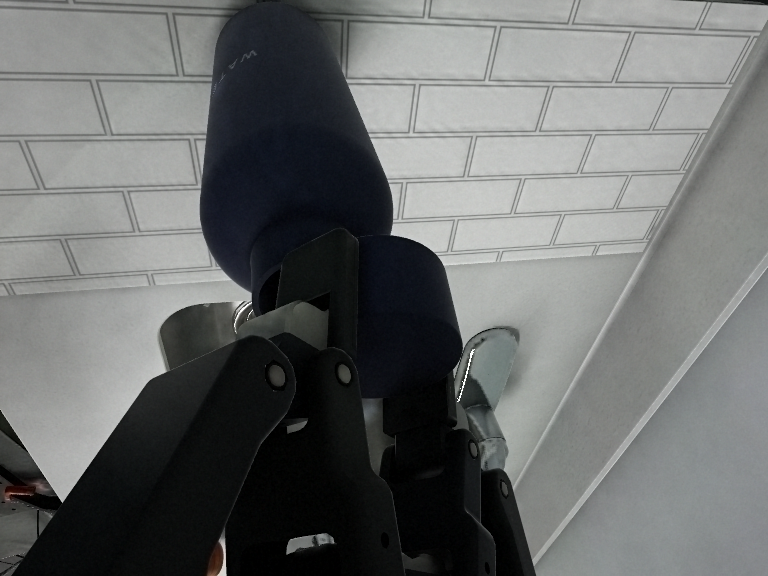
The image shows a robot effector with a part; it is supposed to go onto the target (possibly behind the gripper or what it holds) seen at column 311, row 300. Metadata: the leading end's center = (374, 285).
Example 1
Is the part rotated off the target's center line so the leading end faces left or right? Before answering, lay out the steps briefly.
Leading end at (374, 285)
20 mm back along its center line: (381, 341)
If it were straight, that would be at (389, 334)
The difference has a component of 8.4 px left
At about 3.71 px/mm, that's 8.4 / 3.71 = 2.3 mm
Its back end leans asin(2.3 / 20) = 7° that way, so its leading end points right
=> right
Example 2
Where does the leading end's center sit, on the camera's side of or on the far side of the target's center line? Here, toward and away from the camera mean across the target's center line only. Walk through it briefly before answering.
Leading end at (374, 285), target at (311, 300)
Gap along the axis ≈ 8.1 mm
Pushed straight on, it lands at (369, 268)
Its miss has a component of 19.3 px towards the camera
Scale that way ≈ 2.37 px/mm
Offset = 19.3 / 2.37 = 8.1 mm
=> camera's side
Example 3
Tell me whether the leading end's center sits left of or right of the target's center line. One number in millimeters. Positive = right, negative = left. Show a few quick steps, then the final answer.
Leading end at (374, 285), target at (311, 300)
Gap along the axis ≈ 8.1 mm
Pushed straight on, it lands at (369, 268)
Its miss has a component of 63.7 px right
Scale that way ≈ 3.22 px/mm
Offset = 63.7 / 3.22 = 19.8 mm
=> 19.8
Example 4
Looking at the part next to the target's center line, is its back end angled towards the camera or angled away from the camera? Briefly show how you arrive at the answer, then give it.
Leading end at (374, 285)
20 mm back along its center line: (381, 341)
If it were straight, that would be at (389, 334)
The difference has a component of 5.8 px away from the camera
At about 2.44 px/mm, that's 5.8 / 2.44 = 2.4 mm
Its back end leans asin(2.4 / 20) = 7° that way, so its leading end points towards the camera
=> away
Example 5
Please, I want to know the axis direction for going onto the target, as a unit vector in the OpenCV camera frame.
[-0.20, -0.66, 0.72]
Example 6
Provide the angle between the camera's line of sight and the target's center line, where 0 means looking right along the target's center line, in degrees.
43°
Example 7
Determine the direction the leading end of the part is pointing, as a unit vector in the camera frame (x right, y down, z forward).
[-0.10, -0.76, 0.64]
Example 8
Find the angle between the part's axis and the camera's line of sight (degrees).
50°
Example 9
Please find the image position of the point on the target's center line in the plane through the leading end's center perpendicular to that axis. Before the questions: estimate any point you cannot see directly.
(314, 318)
